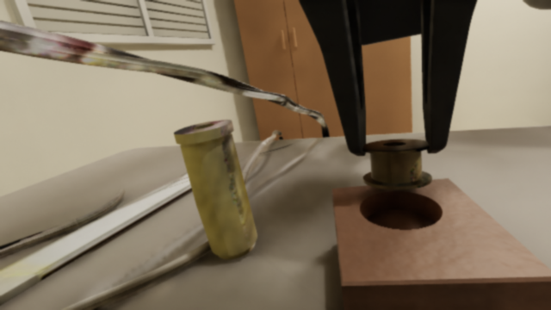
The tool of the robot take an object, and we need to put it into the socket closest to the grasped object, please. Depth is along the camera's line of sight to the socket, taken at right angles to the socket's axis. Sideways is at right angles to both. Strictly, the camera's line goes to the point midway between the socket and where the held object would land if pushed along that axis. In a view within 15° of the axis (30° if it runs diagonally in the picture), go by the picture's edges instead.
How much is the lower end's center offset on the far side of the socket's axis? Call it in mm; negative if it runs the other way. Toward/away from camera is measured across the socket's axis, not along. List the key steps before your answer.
Lower end at (396, 179), socket at (398, 208)
Gap along the axis ≈ 5.3 mm
Pushed straight in, it lands at (396, 194)
Its miss has a component of 13.9 px away from the camera
Scale that way ≈ 1.52 px/mm
Offset = 13.9 / 1.52 = 9.1 mm
Answer: 9.1
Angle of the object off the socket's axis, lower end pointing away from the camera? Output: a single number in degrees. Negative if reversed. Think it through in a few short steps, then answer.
Lower end at (396, 179)
10 mm back along its center line: (394, 149)
If it were straight, that would be at (394, 150)
The difference has a component of 1.3 px away from the camera
At about 1.01 px/mm, that's 1.3 / 1.01 = 1.3 mm
Its top leans asin(1.3 / 10) = 7° that way, so its lower end points toward the camera
Answer: -7
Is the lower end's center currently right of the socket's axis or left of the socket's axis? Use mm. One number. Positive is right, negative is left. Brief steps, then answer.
Lower end at (396, 179), socket at (398, 208)
Gap along the axis ≈ 5.3 mm
Pushed straight in, it lands at (396, 194)
Its miss has a component of 1.5 px left
Scale that way ≈ 3.46 px/mm
Offset = 1.5 / 3.46 = 0.4 mm
Answer: -0.4
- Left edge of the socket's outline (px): (359, 206)
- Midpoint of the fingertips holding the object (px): (394, 154)
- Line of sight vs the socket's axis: 60°
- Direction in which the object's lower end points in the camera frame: [0.12, 0.98, 0.18]
